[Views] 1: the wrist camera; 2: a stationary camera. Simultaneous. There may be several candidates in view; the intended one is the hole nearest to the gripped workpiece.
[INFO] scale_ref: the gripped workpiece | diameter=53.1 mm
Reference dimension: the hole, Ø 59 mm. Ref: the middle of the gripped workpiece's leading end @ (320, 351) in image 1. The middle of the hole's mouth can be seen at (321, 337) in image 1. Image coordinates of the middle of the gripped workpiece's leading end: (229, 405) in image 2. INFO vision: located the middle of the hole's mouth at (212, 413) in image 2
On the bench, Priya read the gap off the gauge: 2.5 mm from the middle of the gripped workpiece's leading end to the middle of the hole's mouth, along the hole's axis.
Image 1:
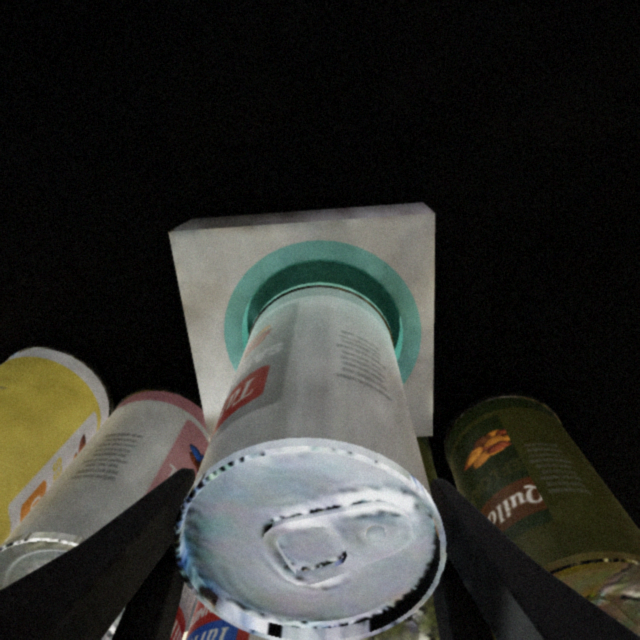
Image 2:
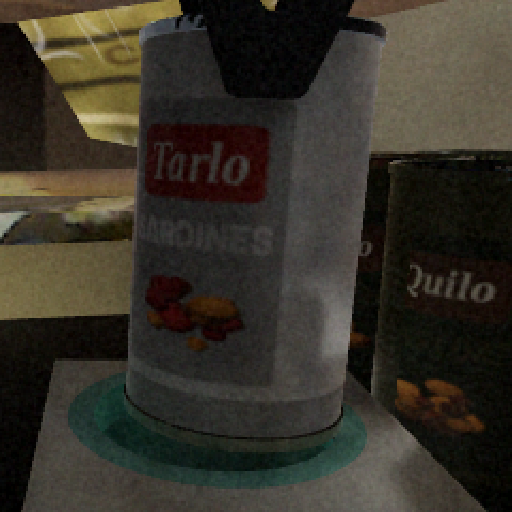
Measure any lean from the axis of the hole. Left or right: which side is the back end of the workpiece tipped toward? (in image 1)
Right

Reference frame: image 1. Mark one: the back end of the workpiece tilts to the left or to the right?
right

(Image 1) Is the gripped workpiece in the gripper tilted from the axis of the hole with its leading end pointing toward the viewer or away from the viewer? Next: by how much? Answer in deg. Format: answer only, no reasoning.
toward, 1.7°

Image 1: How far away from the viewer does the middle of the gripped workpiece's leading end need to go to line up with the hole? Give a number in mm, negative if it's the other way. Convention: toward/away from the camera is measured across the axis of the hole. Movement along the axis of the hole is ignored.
-4

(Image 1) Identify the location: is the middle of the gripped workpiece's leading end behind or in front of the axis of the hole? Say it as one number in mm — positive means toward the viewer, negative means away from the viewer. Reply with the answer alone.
-4
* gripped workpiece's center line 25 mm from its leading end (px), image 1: (318, 387)
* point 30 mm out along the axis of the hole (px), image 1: (316, 377)
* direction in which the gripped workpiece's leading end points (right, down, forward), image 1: [0.03, -0.40, 0.92]
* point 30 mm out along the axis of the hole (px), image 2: (216, 297)
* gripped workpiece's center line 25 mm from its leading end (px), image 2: (237, 307)
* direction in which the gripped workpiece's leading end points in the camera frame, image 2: [-0.03, 0.98, 0.20]
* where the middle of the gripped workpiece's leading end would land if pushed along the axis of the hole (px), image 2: (229, 414)
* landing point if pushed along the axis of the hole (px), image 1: (320, 348)
